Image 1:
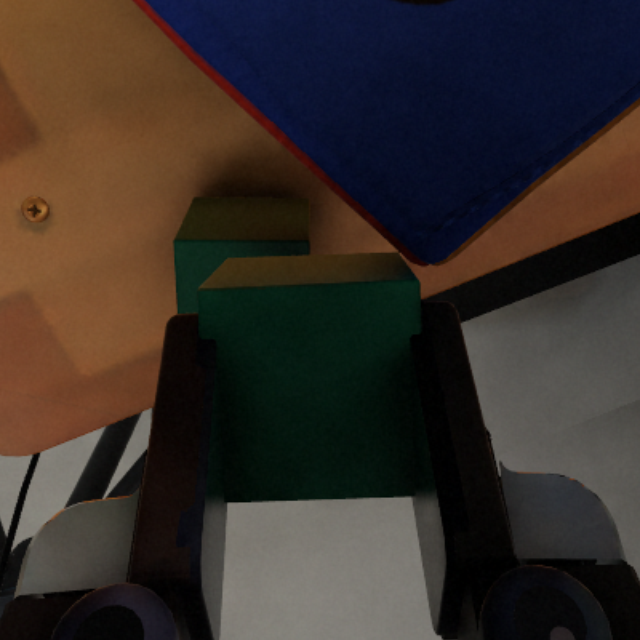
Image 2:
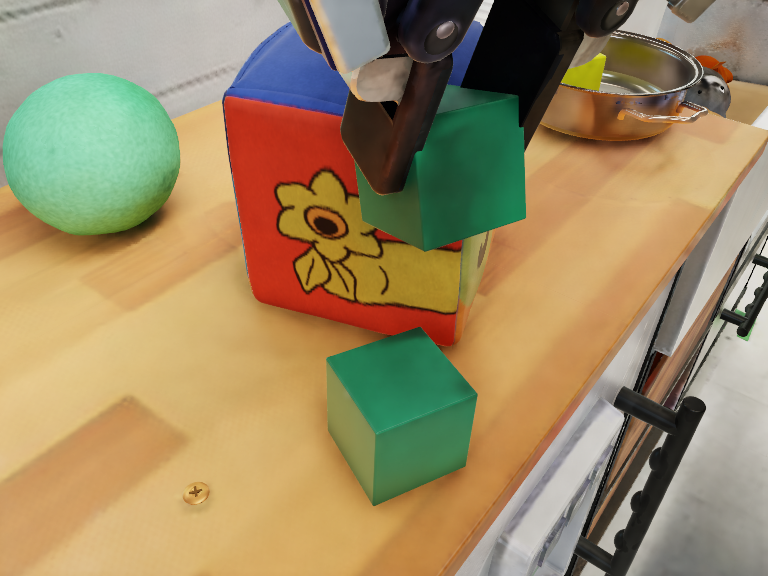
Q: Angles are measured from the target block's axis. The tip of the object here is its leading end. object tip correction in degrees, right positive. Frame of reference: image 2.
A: -9
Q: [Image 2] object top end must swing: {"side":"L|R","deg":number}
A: {"side":"R","deg":9}
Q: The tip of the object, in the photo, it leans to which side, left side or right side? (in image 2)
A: right
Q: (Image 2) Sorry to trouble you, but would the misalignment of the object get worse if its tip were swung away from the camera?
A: No
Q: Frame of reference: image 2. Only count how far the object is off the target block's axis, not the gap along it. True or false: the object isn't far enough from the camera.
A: False
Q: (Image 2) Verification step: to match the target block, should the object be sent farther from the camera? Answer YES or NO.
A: NO
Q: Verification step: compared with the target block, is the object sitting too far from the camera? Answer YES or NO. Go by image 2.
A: YES
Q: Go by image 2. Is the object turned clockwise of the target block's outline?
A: No.
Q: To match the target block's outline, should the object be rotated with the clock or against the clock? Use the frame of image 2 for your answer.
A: with
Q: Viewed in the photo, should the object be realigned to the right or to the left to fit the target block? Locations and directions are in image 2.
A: Left
